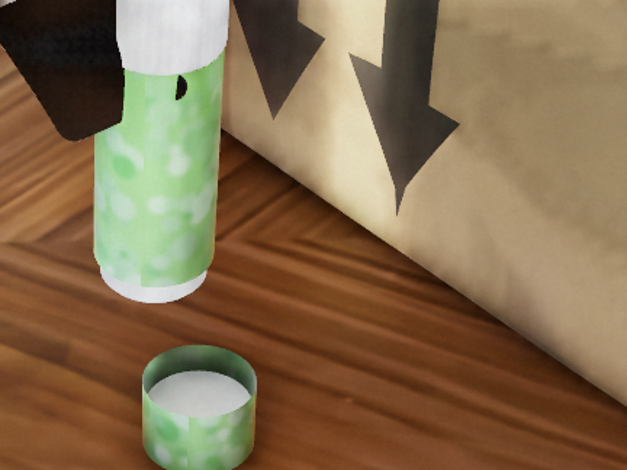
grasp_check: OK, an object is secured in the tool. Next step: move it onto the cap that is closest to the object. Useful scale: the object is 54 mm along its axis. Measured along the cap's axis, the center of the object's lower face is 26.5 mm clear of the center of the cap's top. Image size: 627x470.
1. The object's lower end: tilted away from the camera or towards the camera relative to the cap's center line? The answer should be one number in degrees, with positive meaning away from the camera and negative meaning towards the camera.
1
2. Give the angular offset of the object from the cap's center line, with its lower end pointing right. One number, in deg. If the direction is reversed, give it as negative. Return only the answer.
-1
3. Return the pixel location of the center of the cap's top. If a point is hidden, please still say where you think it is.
[199, 402]
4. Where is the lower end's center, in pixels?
[153, 274]
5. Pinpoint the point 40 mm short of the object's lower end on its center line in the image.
[157, 52]
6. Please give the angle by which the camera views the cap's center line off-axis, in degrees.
49°
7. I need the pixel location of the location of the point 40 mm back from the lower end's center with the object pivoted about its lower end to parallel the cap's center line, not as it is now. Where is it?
[153, 50]
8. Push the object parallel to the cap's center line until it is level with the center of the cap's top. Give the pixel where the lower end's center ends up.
[153, 404]
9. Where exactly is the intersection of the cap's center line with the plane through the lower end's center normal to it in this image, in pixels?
[202, 272]
